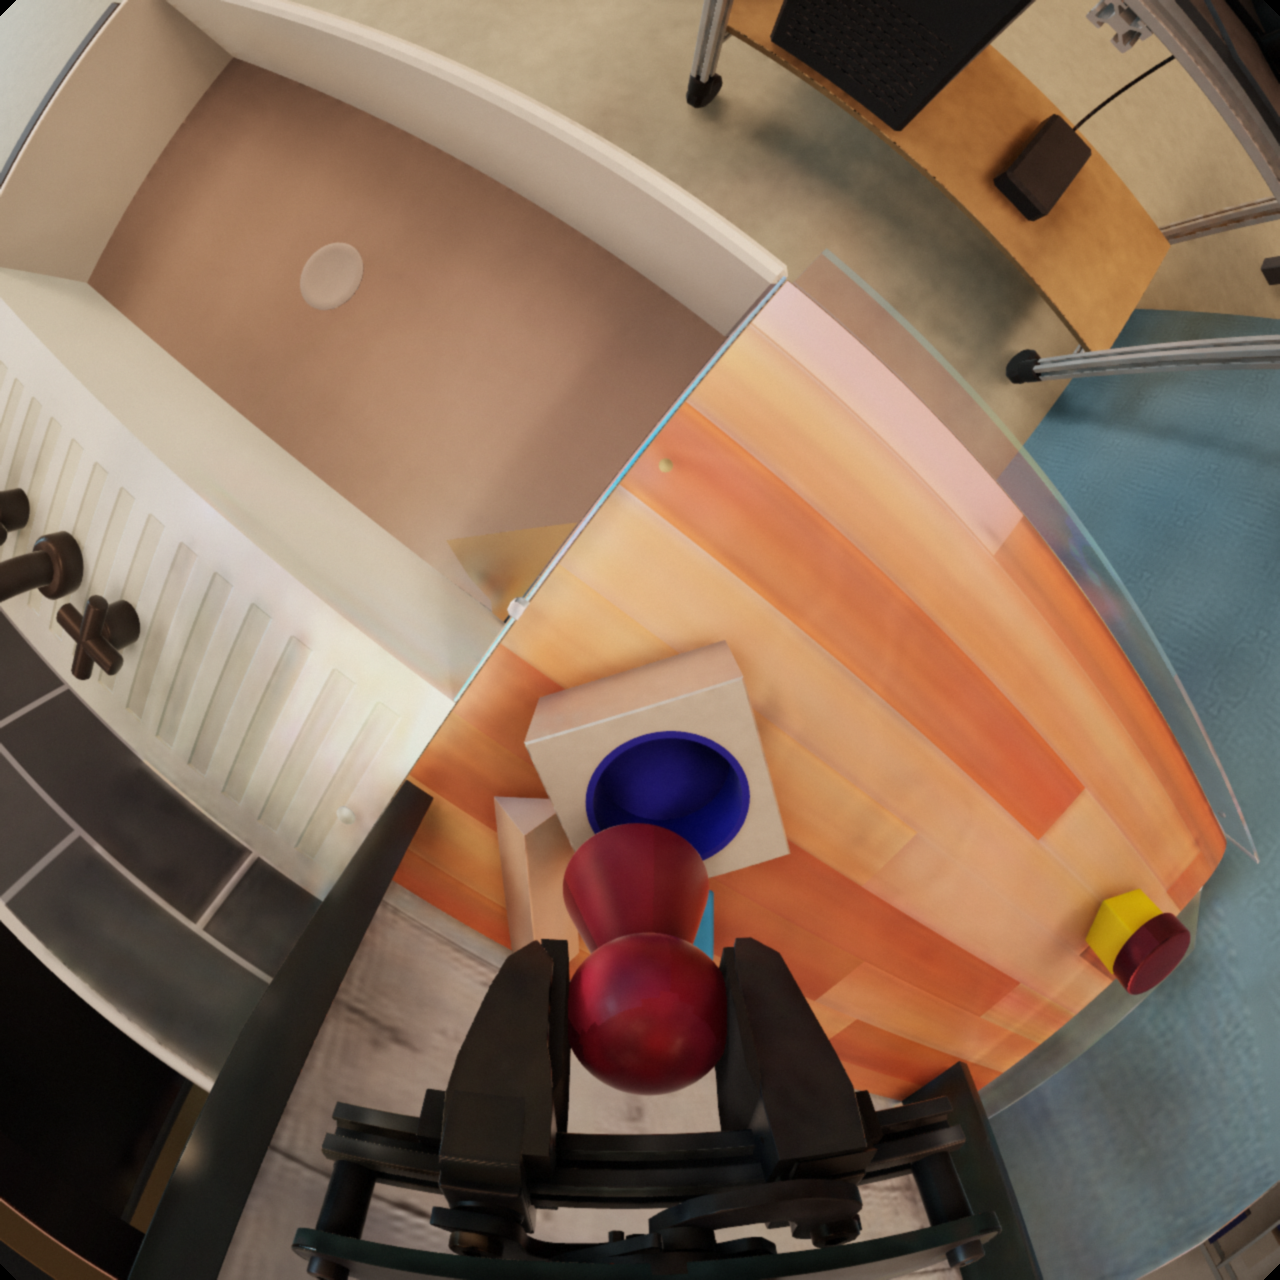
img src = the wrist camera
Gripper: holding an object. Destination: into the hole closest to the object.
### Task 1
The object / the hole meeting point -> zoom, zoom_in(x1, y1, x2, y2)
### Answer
zoom_in(300, 600, 880, 1180)
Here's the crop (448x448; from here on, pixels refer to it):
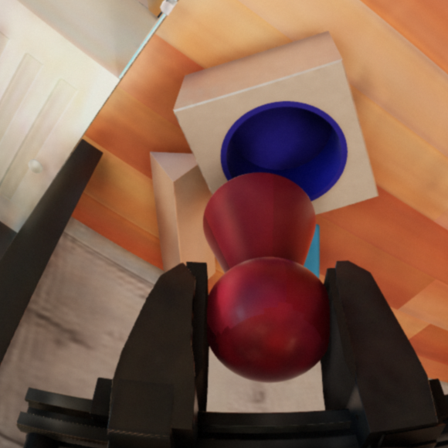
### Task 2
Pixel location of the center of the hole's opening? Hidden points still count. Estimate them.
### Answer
(284, 158)
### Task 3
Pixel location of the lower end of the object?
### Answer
(259, 222)
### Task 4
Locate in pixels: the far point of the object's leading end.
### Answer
(263, 269)
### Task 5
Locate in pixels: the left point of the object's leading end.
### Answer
(203, 225)
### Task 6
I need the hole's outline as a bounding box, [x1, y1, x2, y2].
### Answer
[226, 107, 341, 203]
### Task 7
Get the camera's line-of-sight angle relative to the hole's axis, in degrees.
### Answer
32.9°
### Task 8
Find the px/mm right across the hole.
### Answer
2.8
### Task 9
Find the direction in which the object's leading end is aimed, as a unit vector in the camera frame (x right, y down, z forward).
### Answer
[-0.04, -0.05, 1.00]
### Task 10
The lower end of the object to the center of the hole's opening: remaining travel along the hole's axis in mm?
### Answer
16.0 mm
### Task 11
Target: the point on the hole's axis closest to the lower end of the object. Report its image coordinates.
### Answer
(287, 184)
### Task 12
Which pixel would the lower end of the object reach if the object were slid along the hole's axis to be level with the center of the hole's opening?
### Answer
(258, 195)
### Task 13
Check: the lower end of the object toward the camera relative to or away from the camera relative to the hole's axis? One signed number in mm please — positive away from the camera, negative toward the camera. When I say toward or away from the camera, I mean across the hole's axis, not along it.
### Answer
16.2
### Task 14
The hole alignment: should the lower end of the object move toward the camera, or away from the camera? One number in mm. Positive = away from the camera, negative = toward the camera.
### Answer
-16.2
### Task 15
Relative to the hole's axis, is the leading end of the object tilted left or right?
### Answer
left
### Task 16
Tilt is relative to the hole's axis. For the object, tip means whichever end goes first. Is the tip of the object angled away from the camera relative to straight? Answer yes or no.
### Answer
yes
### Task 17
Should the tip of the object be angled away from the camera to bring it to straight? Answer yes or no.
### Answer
no
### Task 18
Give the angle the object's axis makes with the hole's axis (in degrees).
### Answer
14.3°
